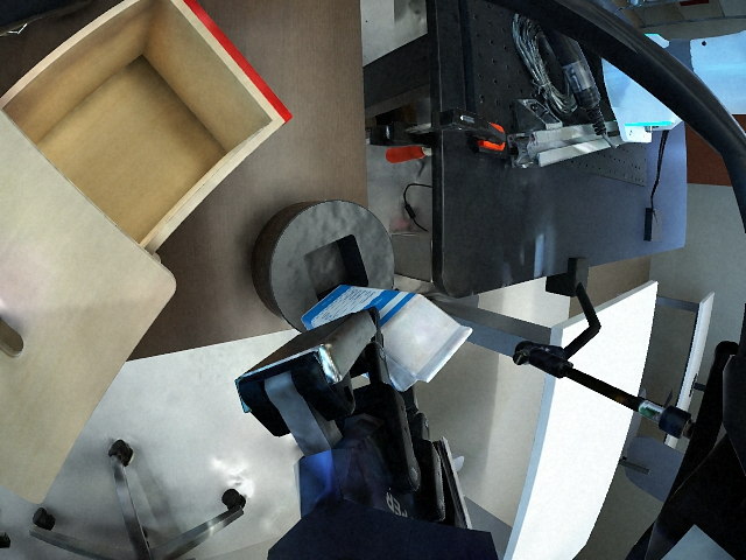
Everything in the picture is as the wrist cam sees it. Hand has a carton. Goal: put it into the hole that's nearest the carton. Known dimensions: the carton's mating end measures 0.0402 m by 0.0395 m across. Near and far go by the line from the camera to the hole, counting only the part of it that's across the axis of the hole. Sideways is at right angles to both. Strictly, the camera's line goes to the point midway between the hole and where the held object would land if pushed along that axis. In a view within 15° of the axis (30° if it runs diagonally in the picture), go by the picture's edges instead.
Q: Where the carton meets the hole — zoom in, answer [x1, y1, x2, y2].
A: [210, 140, 480, 410]
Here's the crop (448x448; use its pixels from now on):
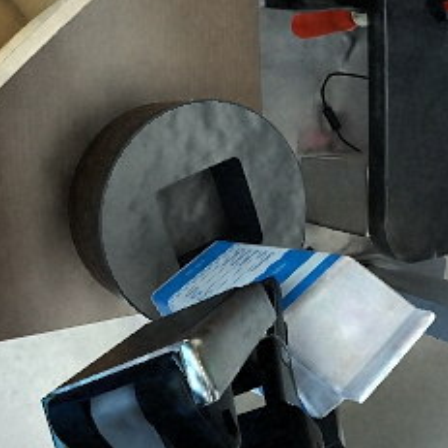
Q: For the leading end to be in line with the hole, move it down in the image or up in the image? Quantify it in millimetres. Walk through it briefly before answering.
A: Leading end at (206, 303), hole at (212, 218)
Gap along the axis ≈ 15.4 mm
Pushed straight in, it lands at (189, 294)
Its miss has a component of 78.9 px down in the image
Scale that way ≈ 2.32 px/mm
Offset = 78.9 / 2.32 = 34.0 mm
=> 34.0 mm up
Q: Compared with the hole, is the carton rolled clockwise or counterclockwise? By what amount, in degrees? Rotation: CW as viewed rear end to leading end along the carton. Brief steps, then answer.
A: Across its leading end, its midline runs from (171, 332) to (239, 274)
Matched to the hole, that would run from (168, 325) to (242, 281)
So it's rolled about 10° counterclockwise
=> 10° counterclockwise
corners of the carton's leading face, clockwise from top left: (147, 295), (218, 237), (258, 309), (195, 367)
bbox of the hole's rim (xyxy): [152, 153, 265, 284]
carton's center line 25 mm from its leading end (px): (240, 312)
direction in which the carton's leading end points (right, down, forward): [-0.60, -0.05, 0.80]
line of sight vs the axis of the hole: 29°
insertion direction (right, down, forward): [-0.55, -0.15, 0.82]
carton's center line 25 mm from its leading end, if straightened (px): (236, 319)
